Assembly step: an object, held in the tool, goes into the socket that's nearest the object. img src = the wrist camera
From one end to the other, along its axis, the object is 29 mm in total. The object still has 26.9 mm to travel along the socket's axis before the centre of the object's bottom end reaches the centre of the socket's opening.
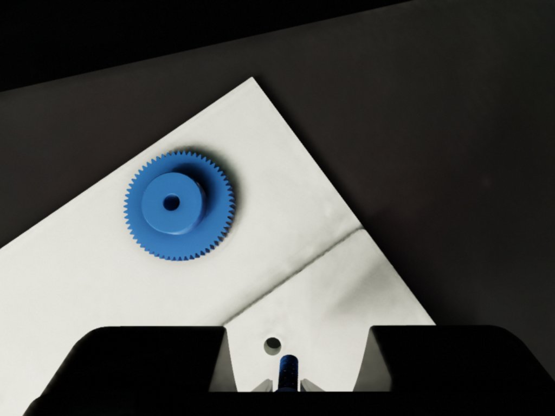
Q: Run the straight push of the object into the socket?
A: No. Swing the object's rear end 28 degrees up in the image, pivoting on its leading end. Shift the object 9.1 mm left. Then slide it straight in.
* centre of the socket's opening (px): (272, 346)
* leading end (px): (289, 361)
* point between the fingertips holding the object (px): (284, 388)
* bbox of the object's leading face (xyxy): [280, 353, 298, 368]
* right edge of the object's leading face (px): (298, 361)
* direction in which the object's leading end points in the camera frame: [0.07, -0.35, 0.93]
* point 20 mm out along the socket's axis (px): (269, 356)
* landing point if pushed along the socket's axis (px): (290, 346)
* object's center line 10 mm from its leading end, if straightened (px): (288, 367)
